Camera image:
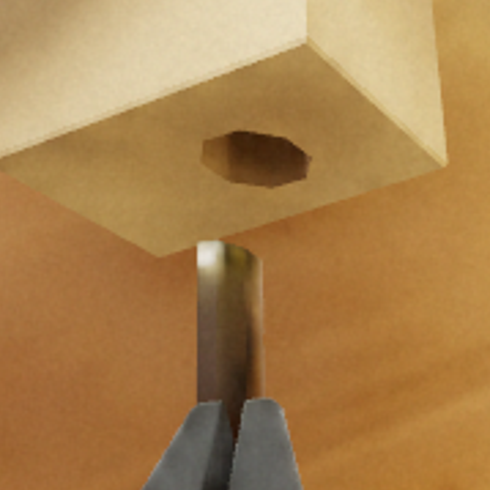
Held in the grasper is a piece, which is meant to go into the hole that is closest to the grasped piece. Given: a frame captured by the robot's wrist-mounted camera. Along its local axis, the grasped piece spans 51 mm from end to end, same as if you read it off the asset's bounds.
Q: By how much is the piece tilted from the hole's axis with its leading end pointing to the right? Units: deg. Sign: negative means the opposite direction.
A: -0.2
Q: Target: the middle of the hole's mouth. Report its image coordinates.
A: (256, 160)
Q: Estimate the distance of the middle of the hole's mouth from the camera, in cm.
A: 15.4 cm
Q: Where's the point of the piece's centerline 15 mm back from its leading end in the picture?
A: (230, 371)
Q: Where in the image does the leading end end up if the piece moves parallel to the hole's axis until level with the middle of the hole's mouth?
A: (229, 162)
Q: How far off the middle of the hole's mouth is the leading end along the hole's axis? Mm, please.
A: 12.3 mm
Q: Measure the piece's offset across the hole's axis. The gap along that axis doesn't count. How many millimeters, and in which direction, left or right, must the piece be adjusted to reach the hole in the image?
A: 3.2 mm, right
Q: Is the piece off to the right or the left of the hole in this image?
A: The left
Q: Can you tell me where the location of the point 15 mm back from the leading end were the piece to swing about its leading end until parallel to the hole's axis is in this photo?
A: (230, 372)
